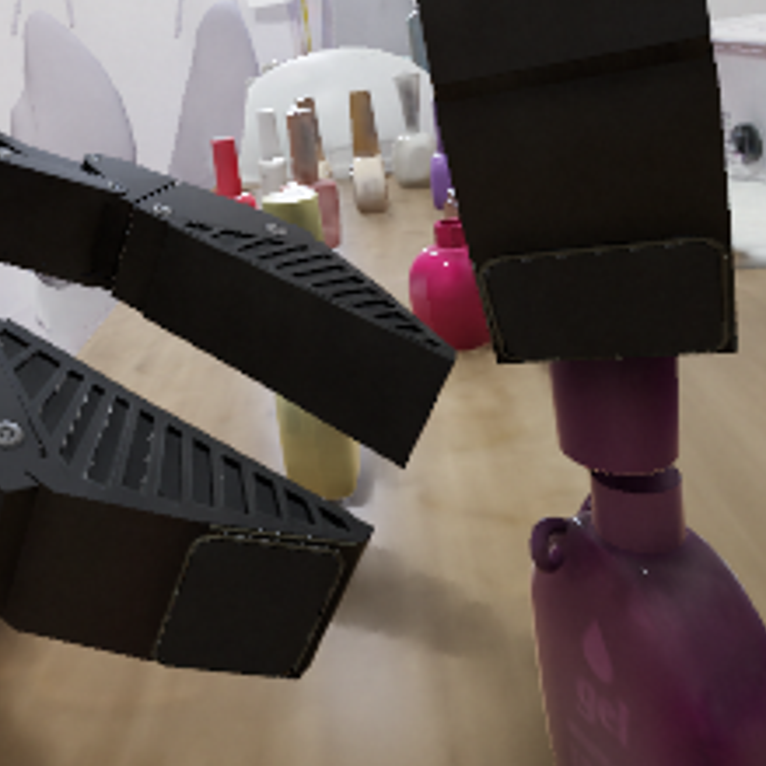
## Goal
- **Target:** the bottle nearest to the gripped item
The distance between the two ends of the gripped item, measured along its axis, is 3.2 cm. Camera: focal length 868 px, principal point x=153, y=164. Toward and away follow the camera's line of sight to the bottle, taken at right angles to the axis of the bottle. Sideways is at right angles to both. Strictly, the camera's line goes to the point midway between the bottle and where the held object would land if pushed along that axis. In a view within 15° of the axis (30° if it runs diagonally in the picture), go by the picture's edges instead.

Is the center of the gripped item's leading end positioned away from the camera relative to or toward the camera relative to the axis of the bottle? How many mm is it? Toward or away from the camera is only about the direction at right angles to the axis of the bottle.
Away, 0.3 mm

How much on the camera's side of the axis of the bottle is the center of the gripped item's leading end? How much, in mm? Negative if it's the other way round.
-0.3
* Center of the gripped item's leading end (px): x=617, y=450
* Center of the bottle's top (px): x=634, y=472
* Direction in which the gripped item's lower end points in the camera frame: [0.14, 0.98, 0.13]
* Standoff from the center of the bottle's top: 2.9 mm
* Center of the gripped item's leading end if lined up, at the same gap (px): x=632, y=452
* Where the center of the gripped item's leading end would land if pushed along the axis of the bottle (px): x=618, y=469
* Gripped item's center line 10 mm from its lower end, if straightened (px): x=611, y=384
